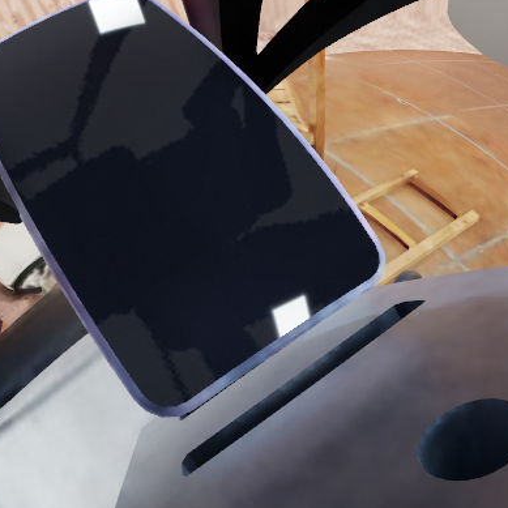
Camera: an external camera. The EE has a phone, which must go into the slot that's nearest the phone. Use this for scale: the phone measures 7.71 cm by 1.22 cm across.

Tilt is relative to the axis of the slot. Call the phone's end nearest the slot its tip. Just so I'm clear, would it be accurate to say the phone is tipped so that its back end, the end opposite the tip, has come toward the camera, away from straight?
No
